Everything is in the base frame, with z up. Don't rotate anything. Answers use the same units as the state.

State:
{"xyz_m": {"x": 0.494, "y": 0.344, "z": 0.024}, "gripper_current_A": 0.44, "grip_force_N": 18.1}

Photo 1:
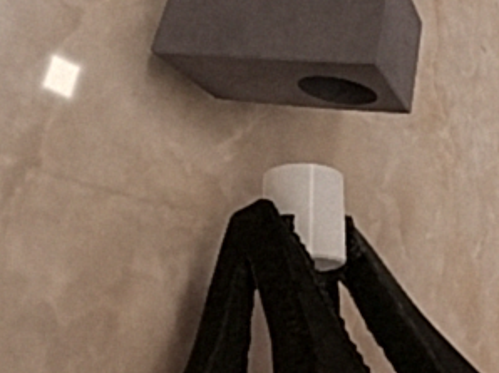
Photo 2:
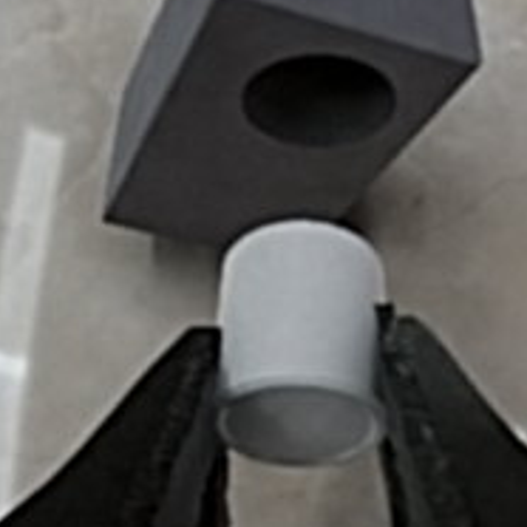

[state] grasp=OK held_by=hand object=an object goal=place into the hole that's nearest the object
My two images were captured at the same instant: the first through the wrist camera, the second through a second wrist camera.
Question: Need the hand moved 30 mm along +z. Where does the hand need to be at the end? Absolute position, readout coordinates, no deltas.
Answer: {"x": 0.494, "y": 0.344, "z": 0.054}
